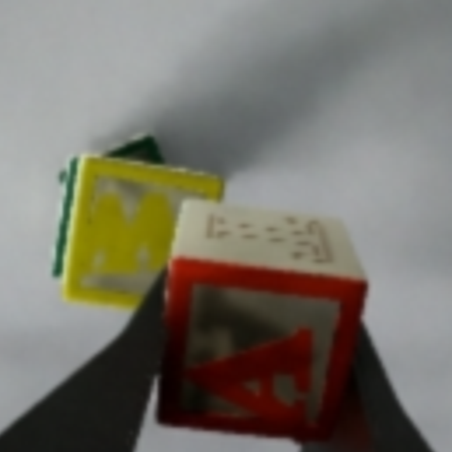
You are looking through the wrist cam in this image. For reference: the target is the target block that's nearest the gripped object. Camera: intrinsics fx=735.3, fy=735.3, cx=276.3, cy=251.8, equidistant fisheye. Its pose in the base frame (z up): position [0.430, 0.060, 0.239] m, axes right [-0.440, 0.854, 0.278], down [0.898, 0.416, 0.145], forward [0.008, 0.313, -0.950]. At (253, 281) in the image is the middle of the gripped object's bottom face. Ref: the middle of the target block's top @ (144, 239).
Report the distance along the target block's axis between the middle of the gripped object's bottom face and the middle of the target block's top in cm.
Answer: Can't tell exactly when looking along the axis: roughly 0.5 to 2 cm. A look from the side would help.
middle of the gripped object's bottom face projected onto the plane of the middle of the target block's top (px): (237, 269)
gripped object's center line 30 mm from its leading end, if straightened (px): (302, 316)

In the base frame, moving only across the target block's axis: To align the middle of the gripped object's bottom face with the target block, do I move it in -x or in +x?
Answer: +x

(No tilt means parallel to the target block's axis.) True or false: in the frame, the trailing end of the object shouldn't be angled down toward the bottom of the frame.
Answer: True

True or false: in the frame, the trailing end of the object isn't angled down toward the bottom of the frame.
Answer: False

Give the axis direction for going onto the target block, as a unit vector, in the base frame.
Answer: [0.00, 0.00, -1.00]

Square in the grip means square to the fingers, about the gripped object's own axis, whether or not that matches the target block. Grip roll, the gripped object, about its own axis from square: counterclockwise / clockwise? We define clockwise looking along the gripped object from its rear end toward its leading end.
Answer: counterclockwise

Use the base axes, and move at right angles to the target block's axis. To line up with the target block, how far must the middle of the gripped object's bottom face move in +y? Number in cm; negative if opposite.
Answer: -2.0

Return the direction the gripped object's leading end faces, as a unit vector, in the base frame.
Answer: [-0.29, 0.10, -0.95]

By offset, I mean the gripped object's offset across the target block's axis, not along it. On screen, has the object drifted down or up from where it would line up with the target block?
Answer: Down

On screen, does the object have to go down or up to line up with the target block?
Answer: Up

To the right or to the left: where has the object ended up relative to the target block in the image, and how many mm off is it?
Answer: To the right, 19 mm

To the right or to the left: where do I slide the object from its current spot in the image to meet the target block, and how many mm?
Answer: To the left, 19 mm

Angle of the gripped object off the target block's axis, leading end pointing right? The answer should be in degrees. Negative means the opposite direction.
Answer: +12.7

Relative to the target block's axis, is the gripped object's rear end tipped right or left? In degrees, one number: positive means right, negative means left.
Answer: -12.7

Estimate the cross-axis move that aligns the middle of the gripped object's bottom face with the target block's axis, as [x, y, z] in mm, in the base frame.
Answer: [2.6, -20.5, 0.0]

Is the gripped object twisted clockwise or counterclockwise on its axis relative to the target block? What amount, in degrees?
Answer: counterclockwise, 4.1°

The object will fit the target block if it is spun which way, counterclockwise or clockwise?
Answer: clockwise
